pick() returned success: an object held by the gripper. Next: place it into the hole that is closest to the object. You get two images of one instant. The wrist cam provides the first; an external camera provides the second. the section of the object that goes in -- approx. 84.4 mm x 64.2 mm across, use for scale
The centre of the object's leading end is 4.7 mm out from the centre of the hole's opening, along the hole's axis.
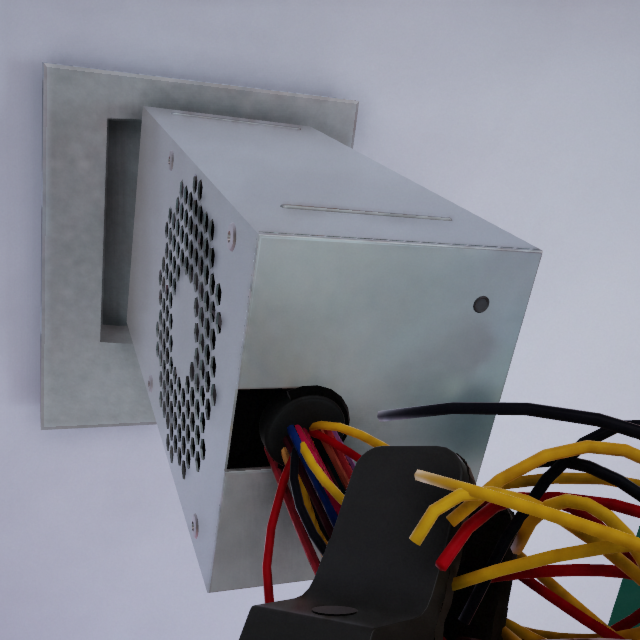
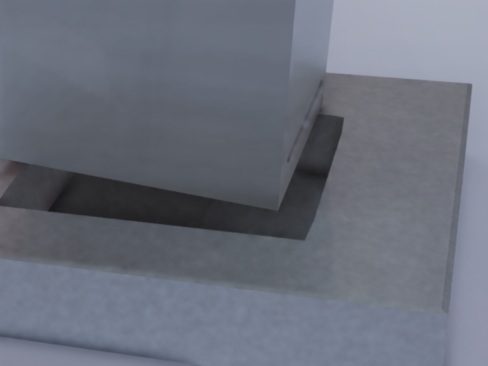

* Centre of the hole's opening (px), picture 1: [191, 239]
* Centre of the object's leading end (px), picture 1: [217, 225]
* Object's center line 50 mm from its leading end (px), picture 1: [251, 268]
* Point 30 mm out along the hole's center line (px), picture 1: [208, 257]
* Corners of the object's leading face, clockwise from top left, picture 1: [142, 105], [310, 126], [279, 323], [126, 321]
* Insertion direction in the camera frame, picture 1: [-0.35, -0.32, 0.88]
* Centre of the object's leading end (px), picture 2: [165, 127]
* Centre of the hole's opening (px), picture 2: [181, 158]
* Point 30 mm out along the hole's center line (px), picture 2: [173, 64]
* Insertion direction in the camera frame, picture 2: [0.03, 0.84, 0.54]
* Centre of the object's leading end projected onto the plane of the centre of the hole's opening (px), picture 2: [167, 141]
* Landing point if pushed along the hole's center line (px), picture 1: [214, 222]
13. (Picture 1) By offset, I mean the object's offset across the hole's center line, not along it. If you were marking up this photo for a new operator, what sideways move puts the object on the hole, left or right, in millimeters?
Left, 9.5 mm
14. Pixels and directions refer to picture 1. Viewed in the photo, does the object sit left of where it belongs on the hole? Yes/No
No
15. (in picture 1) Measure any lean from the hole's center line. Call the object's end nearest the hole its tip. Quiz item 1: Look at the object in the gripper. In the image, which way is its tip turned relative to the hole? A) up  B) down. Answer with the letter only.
A
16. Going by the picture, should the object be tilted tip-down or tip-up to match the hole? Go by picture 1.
tip-down
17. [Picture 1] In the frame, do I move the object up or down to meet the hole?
down
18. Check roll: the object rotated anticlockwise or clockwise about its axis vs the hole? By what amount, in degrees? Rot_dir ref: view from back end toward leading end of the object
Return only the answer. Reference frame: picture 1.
Clockwise, 1°
